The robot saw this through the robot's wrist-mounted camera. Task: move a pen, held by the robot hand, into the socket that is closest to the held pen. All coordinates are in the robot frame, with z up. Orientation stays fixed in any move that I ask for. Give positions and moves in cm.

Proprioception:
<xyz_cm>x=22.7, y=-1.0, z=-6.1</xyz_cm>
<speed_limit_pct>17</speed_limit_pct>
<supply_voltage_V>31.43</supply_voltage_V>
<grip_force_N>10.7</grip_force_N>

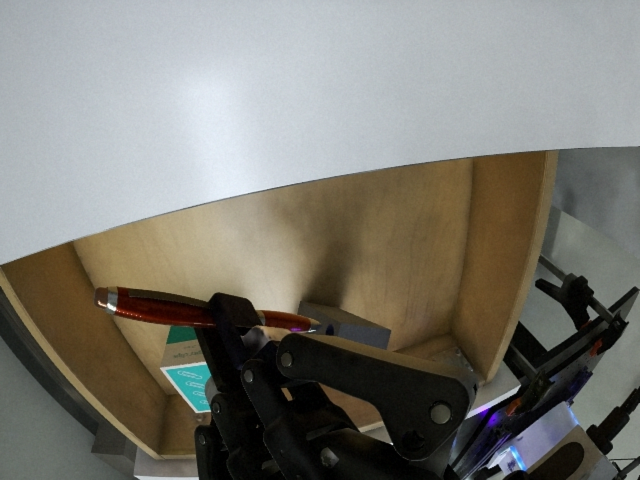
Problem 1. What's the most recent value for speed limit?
17%
